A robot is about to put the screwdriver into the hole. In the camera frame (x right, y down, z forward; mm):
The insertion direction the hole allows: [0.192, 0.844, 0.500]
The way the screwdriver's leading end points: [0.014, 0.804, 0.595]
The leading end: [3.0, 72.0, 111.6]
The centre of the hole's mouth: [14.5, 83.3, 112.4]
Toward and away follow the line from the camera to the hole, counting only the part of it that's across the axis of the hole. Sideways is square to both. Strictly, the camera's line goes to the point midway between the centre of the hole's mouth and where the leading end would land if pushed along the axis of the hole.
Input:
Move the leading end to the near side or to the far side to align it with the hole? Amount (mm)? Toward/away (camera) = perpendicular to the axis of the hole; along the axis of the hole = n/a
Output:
near side, 7 mm
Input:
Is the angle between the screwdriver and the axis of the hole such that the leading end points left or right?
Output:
left
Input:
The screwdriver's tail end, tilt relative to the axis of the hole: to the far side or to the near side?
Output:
near side
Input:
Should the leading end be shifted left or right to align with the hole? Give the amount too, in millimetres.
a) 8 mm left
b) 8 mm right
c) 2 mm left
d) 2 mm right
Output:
b
